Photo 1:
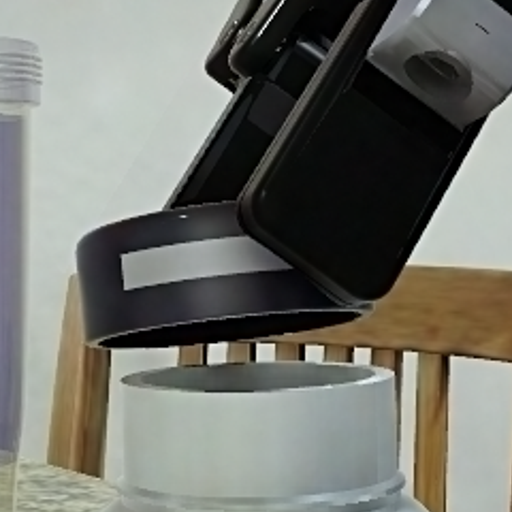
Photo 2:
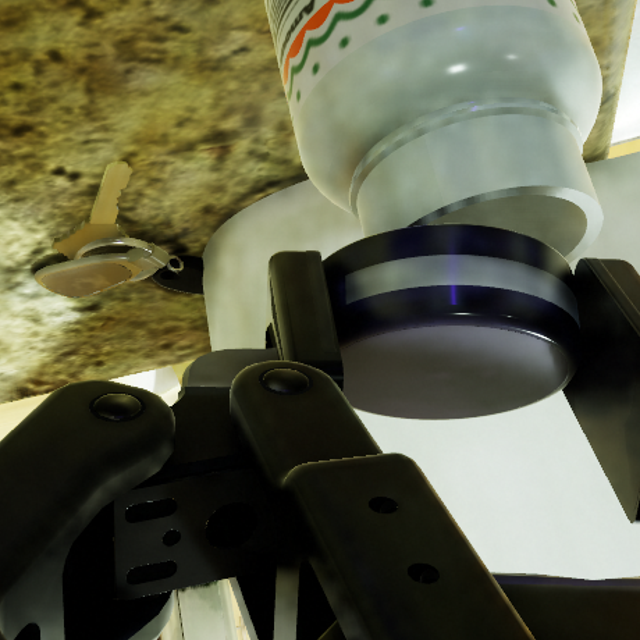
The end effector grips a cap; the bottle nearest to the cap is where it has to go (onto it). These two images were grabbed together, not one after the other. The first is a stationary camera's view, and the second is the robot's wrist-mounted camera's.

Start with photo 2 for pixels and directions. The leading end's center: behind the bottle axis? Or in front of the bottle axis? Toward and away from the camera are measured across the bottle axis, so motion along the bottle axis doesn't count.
In front

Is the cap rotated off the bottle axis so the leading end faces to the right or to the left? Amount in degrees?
Right, 11 degrees

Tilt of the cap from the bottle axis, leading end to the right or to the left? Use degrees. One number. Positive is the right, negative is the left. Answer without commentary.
11

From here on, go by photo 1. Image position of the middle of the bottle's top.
(256, 375)

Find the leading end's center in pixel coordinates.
(229, 330)

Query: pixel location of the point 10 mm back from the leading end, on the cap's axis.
(221, 258)

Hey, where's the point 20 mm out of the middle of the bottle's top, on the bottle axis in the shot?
(252, 222)

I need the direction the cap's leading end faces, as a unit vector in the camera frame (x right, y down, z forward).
[0.11, 0.98, -0.19]

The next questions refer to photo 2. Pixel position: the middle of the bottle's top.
(487, 249)

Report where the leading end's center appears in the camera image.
(437, 287)

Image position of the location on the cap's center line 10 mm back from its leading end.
(440, 347)

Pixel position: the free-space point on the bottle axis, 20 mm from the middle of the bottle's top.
(522, 366)

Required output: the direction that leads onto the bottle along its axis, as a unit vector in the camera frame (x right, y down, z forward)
[-0.15, -0.87, 0.47]

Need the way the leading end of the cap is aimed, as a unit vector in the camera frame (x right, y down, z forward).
[0.04, -0.88, 0.46]

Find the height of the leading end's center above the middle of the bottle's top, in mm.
5.3 mm

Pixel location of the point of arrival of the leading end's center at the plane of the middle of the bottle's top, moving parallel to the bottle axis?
(428, 257)

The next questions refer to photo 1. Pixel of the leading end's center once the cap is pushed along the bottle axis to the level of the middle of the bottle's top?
(230, 369)
